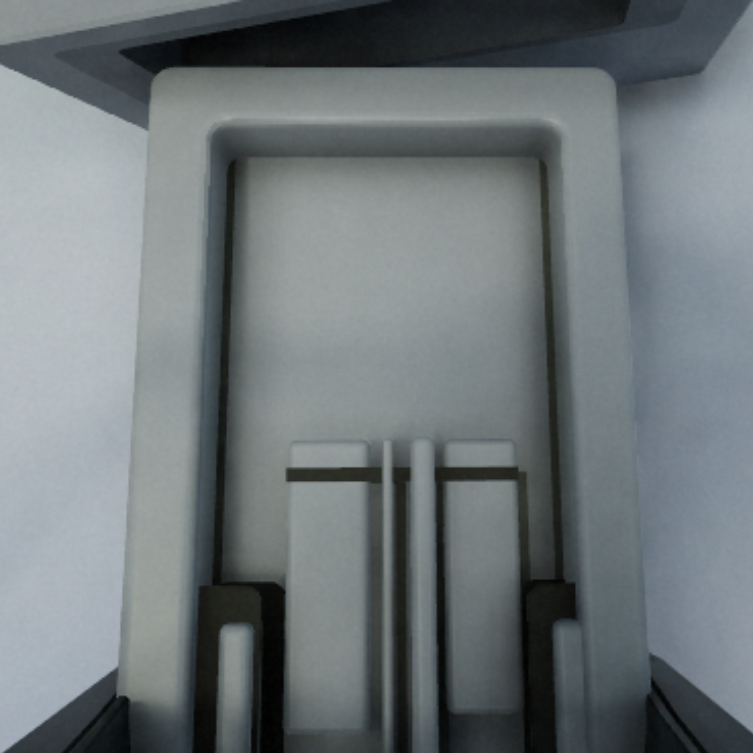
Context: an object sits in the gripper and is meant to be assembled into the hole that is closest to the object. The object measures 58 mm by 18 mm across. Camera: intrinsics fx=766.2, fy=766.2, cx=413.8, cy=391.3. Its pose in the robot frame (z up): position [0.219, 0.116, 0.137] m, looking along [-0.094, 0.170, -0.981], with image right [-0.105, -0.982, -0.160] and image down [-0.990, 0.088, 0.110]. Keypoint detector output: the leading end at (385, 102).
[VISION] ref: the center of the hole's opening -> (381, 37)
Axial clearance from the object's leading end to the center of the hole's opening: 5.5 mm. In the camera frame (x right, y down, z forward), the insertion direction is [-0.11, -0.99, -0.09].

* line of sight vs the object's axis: 59°

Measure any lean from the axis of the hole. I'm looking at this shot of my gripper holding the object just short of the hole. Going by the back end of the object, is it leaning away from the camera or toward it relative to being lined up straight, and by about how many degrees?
Toward the camera, 15°

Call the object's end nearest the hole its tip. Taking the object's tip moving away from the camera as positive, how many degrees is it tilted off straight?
15°

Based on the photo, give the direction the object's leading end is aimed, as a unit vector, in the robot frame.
[0.96, -0.05, -0.28]
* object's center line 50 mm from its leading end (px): (386, 472)

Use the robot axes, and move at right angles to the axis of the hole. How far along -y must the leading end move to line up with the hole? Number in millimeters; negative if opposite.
1.7

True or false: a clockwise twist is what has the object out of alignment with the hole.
True

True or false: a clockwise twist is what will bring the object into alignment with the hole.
False
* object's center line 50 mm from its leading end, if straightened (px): (424, 464)

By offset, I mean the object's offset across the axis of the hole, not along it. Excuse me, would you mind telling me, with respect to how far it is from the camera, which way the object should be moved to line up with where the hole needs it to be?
Nearer the camera

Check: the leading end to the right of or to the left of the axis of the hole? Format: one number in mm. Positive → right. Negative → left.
-0.3
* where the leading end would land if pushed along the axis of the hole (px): (381, 60)

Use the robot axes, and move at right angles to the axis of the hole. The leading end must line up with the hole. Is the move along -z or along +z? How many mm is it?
+z, 8.4 mm

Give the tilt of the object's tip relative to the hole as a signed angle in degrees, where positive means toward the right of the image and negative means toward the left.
+5°

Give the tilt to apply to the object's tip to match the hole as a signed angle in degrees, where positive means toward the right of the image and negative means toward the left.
-5°

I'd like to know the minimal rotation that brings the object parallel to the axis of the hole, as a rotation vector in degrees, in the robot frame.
[0, -16, 3]
